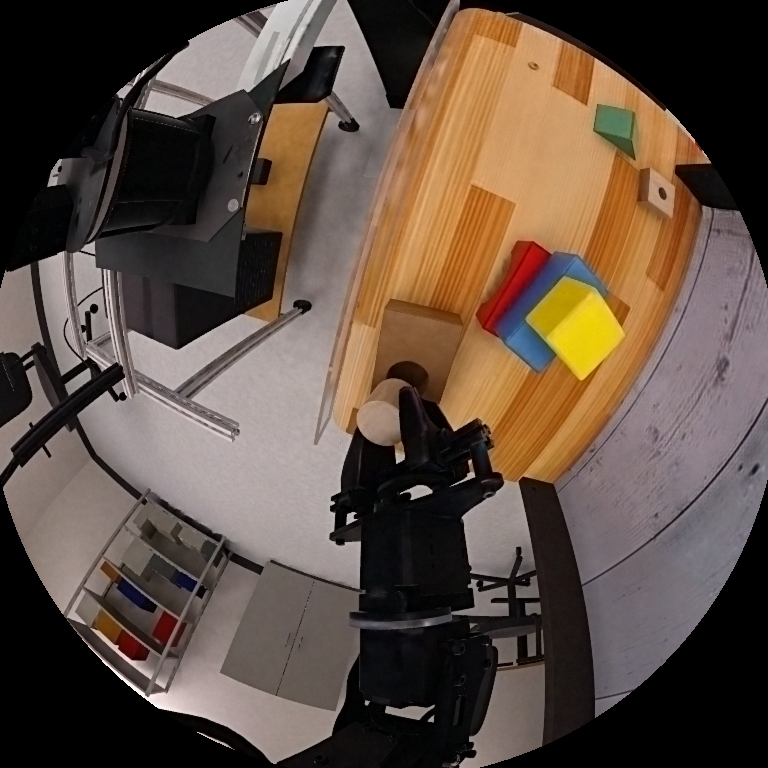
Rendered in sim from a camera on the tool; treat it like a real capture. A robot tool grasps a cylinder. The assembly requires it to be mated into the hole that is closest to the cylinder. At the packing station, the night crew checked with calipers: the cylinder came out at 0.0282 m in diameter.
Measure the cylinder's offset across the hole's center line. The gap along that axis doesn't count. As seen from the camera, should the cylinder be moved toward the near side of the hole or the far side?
near
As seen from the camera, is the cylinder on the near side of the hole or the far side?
far
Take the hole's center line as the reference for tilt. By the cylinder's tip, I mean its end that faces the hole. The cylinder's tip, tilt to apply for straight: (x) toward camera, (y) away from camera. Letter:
x
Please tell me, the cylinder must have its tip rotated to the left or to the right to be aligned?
To the left.
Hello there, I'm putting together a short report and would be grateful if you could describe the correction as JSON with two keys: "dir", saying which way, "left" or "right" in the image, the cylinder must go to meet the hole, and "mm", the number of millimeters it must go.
{"dir": "right", "mm": 4.7}
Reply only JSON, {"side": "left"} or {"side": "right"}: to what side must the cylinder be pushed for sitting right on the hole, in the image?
{"side": "right"}
